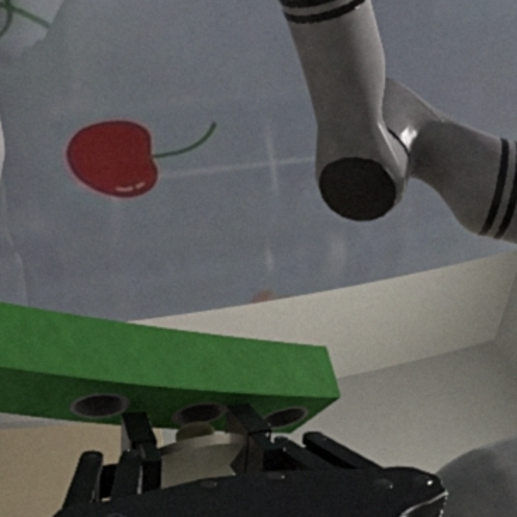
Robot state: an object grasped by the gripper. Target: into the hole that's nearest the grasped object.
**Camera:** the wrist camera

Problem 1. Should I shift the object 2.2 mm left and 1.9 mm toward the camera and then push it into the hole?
No. That move goes the wrong way. Shift the object 2.2 mm right and 1.9 mm toward the camera. Then guide it straight in.
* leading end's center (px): (193, 425)
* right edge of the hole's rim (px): (222, 409)
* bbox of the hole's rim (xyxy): [175, 404, 222, 424]
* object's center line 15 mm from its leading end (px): (199, 468)
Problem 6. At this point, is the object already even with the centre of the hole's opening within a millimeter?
no
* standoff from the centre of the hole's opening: 2.6 mm
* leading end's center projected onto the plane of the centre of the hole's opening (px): (192, 417)
